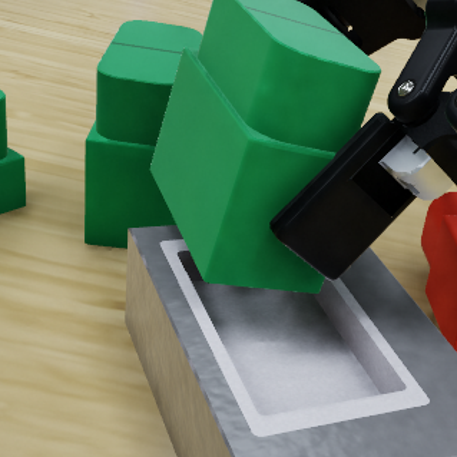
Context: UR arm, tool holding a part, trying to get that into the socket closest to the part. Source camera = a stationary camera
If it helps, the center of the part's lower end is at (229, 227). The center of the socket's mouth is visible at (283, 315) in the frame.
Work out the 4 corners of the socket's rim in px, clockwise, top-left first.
(175, 251), (301, 241), (408, 389), (259, 416)
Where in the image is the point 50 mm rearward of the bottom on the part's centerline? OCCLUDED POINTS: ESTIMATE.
(285, 54)
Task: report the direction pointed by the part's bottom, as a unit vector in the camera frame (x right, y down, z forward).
[-0.36, 0.85, 0.39]
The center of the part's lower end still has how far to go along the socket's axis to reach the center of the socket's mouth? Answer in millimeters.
6 mm
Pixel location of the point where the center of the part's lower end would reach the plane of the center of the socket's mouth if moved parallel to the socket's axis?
(227, 247)
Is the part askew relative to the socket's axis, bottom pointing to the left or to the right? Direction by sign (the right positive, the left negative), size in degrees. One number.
-11
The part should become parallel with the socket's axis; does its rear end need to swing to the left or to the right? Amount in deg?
Left, 11°
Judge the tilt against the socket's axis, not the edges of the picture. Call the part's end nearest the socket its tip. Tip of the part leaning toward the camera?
Yes
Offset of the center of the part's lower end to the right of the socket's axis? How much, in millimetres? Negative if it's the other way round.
-17
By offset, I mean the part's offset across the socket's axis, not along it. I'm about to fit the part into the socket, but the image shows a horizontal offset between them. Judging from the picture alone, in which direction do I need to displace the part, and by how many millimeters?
Right, 17 mm.
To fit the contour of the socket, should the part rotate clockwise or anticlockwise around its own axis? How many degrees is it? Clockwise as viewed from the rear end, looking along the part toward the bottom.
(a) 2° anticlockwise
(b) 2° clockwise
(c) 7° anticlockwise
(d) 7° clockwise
a
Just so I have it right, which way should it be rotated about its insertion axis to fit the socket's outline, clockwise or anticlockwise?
Anticlockwise
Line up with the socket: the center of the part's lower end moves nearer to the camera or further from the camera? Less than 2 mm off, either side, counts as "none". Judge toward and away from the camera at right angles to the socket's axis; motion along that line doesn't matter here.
Nearer
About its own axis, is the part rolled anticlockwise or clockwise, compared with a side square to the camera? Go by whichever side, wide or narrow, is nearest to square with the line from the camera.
Anticlockwise
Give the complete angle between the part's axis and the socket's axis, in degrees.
12°
